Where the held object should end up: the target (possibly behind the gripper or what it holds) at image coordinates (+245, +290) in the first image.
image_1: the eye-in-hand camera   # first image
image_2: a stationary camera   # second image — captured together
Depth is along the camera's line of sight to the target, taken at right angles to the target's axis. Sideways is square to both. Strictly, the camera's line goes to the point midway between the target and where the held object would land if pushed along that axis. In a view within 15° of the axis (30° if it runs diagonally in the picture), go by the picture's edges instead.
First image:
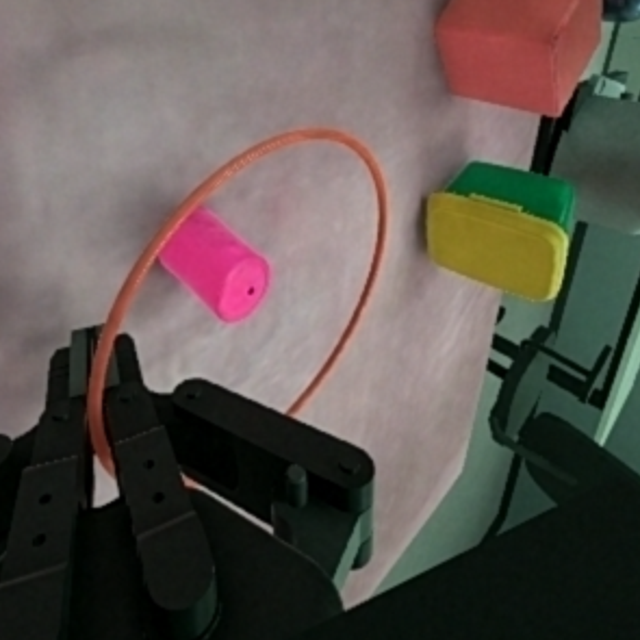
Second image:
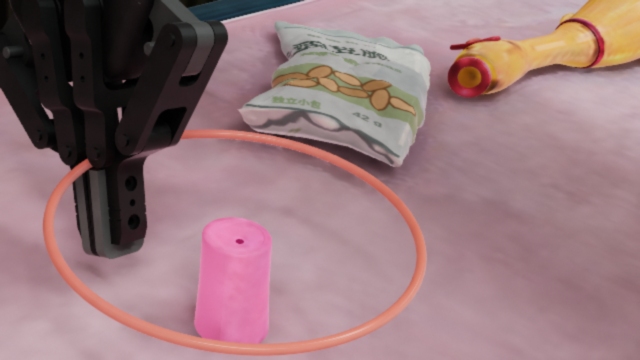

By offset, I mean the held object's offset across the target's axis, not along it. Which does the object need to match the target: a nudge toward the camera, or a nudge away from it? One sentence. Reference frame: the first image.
It needs a nudge toward the camera.
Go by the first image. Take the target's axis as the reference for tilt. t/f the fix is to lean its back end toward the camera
true
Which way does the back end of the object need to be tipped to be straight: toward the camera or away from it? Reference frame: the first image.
The back end needs to be tipped toward the camera.
